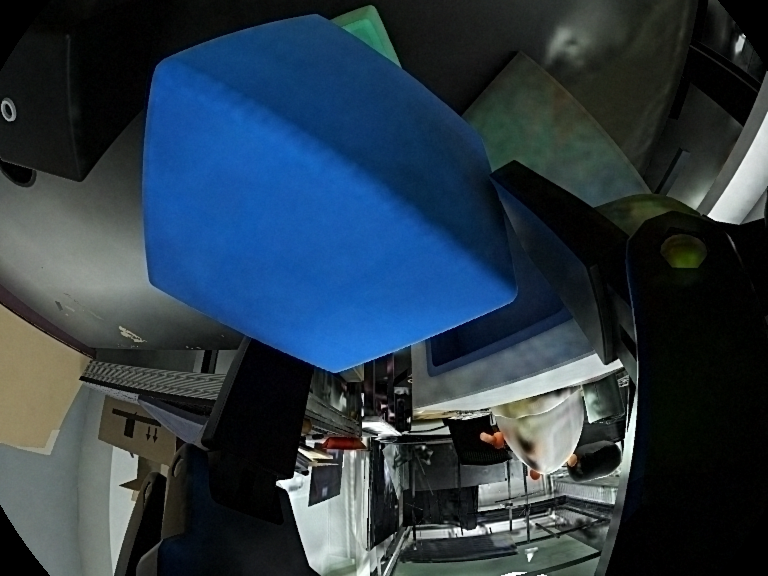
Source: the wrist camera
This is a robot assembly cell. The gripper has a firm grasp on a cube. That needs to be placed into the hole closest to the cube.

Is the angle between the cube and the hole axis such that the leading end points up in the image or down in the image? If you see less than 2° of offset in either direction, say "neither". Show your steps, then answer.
Leading end at (412, 255)
50 mm back along its center line: (240, 151)
If it were straight, that would be at (219, 195)
The difference has a component of 48.6 px up in the image
At about 4.47 px/mm, that's 48.6 / 4.47 = 10.9 mm
Its tail end leans asin(10.9 / 50) = 13° that way, so its leading end points down in the image
Final answer: down

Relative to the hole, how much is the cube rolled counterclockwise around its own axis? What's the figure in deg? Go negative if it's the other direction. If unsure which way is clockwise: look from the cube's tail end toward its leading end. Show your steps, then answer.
Across its leading end, its midline runs from (353, 297) to (503, 192)
Matched to the hole, that would run from (353, 297) to (503, 192)
So it's rolled about 0°
Final answer: 0

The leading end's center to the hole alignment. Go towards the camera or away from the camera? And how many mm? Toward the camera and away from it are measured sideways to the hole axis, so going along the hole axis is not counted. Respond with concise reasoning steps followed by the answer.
Leading end at (412, 255), hole at (474, 271)
Gap along the axis ≈ 38.0 mm
Pushed straight in, it lands at (507, 290)
Its miss has a component of 36.9 px towards the camera
Scale that way ≈ 1.9 px/mm
Offset = 36.9 / 1.9 = 19.4 mm
Final answer: away, 19.4 mm

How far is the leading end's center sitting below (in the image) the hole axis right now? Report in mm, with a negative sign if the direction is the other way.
2.2
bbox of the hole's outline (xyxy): [422, 167, 566, 369]
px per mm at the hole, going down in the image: 2.6
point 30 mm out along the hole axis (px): (409, 246)
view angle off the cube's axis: 64°
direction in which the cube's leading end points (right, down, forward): [0.79, 0.44, 0.42]
